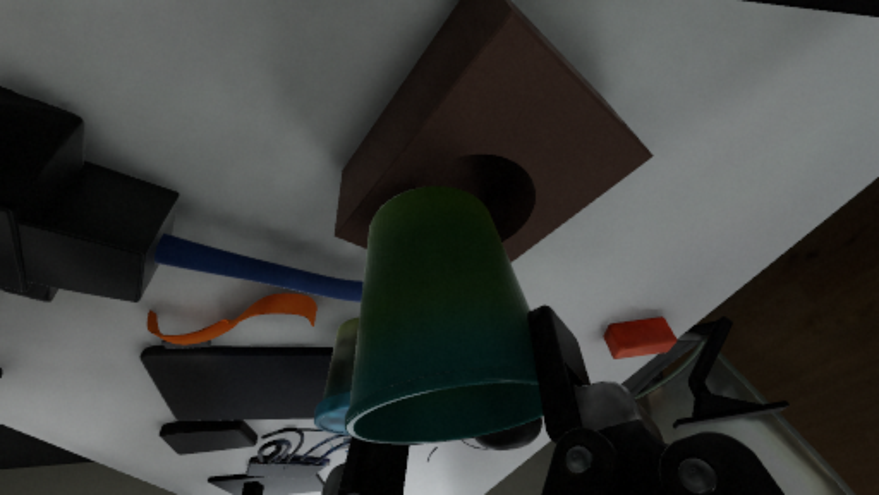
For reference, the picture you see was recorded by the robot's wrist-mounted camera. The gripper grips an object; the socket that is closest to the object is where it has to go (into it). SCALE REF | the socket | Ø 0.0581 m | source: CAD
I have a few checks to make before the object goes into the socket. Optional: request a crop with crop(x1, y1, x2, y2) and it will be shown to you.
crop(230, 20, 690, 480)
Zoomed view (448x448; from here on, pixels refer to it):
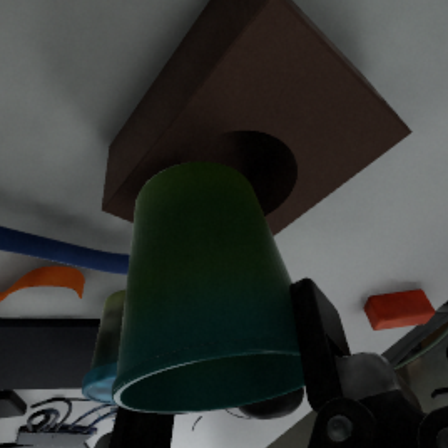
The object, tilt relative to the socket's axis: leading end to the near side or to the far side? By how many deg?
Near side, 4°
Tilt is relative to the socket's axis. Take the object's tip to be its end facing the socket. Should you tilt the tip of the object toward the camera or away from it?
away
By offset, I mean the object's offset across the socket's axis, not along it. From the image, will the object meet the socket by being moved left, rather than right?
No
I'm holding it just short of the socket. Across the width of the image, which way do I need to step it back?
To the right.
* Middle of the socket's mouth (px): (235, 184)
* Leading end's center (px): (195, 203)
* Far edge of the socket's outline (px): (239, 224)
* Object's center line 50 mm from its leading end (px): (210, 308)
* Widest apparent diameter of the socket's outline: 127 px
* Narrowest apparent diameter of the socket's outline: 93 px
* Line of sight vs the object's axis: 49°
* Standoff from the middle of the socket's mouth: 9.2 mm
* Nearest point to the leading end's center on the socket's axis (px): (238, 198)
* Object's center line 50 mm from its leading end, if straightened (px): (207, 304)
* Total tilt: 4°
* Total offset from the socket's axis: 19.5 mm
